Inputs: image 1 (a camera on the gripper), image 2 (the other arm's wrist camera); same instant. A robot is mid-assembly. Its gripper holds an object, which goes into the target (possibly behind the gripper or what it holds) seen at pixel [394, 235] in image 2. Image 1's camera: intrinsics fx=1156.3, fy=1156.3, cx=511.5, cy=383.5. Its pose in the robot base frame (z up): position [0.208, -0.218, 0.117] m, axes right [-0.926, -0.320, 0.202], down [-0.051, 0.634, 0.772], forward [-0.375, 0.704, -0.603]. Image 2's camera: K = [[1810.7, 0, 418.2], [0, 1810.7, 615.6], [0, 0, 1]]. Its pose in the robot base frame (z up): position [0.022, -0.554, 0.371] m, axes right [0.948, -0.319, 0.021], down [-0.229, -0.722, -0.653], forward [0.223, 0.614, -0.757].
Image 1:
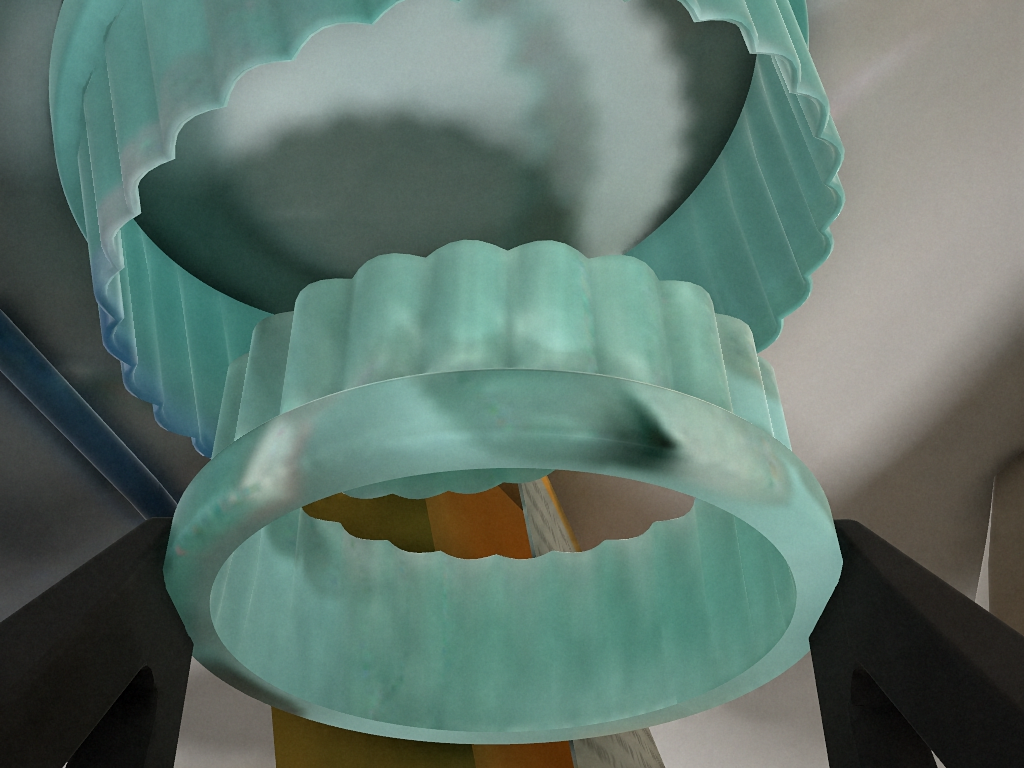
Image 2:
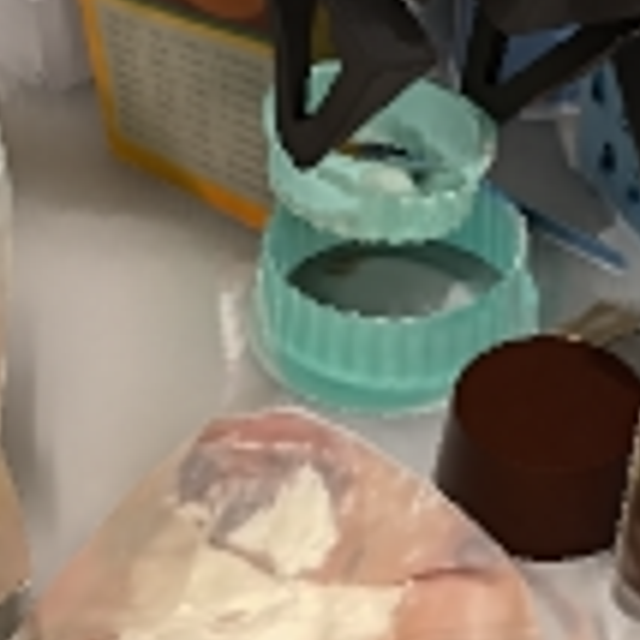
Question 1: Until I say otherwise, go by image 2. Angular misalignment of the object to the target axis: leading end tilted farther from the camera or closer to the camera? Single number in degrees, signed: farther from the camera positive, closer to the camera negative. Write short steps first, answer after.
If it were straight, the object would be seen about 54° from end-on
It's seen about 62° from end-on
Its tail end leans 62 - 54 = 8° farther from the camera, so its leading end points closer to the camera
Final answer: -8
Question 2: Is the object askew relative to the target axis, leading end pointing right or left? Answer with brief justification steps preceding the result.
Leading end at [370, 189]
20 mm back along its center line: [380, 128]
If it were straight, that would be at [370, 132]
The difference has a component of 9.3 px right
At about 3.41 px/mm, that's 9.3 / 3.41 = 2.7 mm
Its tail end leans asin(2.7 / 20) = 8° that way, so its leading end points left
Final answer: left
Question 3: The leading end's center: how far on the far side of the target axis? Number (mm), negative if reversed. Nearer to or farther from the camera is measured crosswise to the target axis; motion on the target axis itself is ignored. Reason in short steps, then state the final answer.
Image 2: leading end at [370, 189], target at [394, 235]
Image 1: leading end at [500, 429], target at [486, 297]
Let g be the gap along the axis, d the offset away from image 2's camera, and s the offset to the right in image 2
s ≈ -7.2 mm
In image 2 it looks 13.4 mm out along the axis: 0.8 g + 0.61 d = 13.4
In image 1 it looks -2.2 mm across the axis (right is positive): -0.72 d - 0.7 s = -2.2
Solving: g = 9.1 mm, d = 10.1 mm
Final answer: +10.1
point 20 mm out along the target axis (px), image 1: [524, 442]
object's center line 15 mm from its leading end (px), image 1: [502, 546]
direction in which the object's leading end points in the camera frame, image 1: [-0.02, -0.80, 0.60]
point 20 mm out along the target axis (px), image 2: [394, 179]
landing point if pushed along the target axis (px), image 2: [370, 214]
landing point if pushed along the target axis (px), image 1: [485, 367]
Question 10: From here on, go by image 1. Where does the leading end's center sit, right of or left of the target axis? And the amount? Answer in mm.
2.1 mm left
